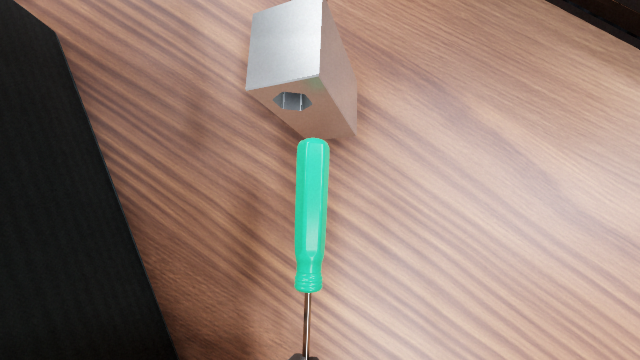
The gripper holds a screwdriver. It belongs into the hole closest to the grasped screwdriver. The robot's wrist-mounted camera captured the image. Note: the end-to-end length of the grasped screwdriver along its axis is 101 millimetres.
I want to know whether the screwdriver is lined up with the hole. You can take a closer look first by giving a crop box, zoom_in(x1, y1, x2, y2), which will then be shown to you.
zoom_in(210, 70, 440, 300)
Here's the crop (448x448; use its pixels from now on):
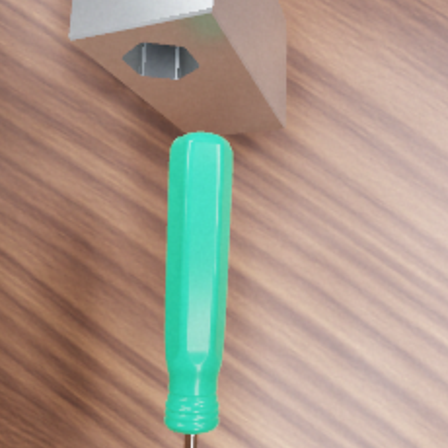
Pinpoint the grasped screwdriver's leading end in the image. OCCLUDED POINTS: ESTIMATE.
(202, 135)
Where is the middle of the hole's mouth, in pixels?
(161, 62)
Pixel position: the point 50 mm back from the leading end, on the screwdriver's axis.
(191, 418)
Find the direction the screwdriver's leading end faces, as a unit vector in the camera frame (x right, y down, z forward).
[0.03, -0.99, 0.13]
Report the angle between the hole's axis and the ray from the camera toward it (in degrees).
62°
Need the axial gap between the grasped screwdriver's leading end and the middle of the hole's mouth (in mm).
13 mm
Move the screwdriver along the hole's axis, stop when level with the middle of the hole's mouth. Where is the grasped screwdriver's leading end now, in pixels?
(205, 70)
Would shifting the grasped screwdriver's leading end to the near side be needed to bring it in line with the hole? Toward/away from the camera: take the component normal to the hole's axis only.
yes
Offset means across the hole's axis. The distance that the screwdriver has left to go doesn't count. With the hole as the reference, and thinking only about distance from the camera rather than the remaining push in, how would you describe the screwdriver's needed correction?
Closer to the camera
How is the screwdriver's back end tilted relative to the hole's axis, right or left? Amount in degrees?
0°
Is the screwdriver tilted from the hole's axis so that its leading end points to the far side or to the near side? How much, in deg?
near side, 3°
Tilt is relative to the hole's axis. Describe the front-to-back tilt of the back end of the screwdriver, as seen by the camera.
Leaning away from the camera
